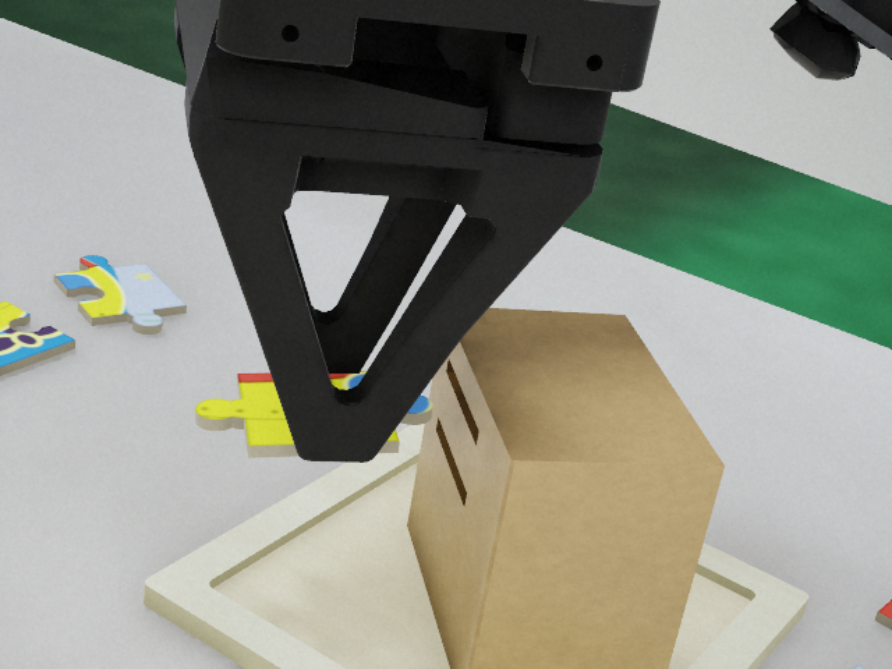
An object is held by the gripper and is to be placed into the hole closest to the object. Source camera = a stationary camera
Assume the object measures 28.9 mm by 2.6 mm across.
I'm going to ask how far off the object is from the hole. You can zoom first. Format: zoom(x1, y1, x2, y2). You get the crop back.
zoom(90, 240, 490, 640)
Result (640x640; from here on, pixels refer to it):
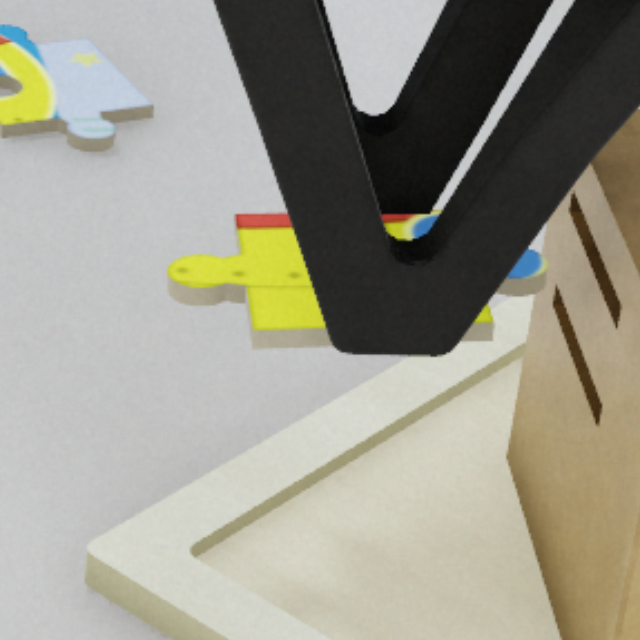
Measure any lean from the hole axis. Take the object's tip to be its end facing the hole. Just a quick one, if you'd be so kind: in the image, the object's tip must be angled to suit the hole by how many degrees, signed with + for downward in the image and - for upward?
+4°
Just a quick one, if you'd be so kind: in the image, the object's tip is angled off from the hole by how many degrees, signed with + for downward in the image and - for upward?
-4°
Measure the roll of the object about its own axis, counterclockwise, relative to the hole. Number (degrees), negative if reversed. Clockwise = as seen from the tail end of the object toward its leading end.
1
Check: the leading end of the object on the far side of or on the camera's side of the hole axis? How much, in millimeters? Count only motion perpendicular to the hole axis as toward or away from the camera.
2 mm to the far side
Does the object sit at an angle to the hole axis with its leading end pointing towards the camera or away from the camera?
towards
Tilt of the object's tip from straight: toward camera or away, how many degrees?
Toward, 2°
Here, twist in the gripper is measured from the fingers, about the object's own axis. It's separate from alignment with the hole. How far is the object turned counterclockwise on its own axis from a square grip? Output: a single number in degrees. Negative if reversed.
1
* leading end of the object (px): (546, 270)
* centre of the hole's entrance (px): (594, 256)
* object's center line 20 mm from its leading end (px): (390, 274)
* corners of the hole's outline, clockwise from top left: (572, 188), (621, 306), (616, 330), (568, 211)
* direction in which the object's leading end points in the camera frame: [0.98, -0.02, 0.21]
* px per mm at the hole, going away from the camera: 2.0
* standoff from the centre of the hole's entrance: 6 mm
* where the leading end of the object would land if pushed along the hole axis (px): (589, 271)
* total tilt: 4°
